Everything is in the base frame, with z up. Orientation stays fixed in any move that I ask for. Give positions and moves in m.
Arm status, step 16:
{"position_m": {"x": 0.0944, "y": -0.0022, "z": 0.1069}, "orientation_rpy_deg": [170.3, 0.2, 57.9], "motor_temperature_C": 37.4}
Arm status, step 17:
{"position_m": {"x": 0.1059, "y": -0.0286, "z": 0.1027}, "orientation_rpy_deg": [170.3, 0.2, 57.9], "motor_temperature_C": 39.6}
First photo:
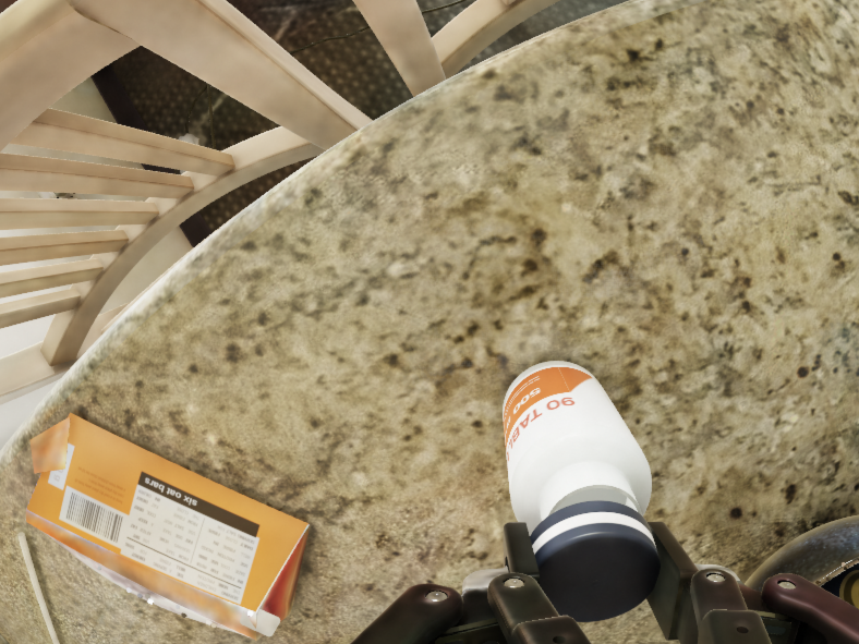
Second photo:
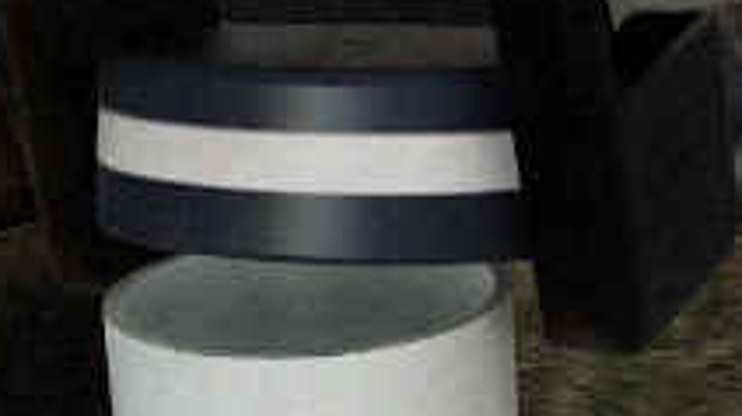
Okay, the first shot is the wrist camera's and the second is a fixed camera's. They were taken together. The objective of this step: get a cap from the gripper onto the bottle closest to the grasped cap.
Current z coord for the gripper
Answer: 0.1027 m
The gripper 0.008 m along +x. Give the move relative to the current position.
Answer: {"x": 0.0080, "y": 0.0000, "z": 0.0000}
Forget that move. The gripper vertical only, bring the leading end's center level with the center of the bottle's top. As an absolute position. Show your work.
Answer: Now at {"x": 0.1059, "y": -0.0286, "z": 0.1027}
Move by {"x": 0.0000, "y": 0.0000, "z": -0.0042}
x: 0.1059 + 0.0000 = 0.1059
y: -0.0286 + 0.0000 = -0.0286
z: 0.1027 - 0.0042 = 0.0985
So: {"x": 0.1059, "y": -0.0286, "z": 0.0985}
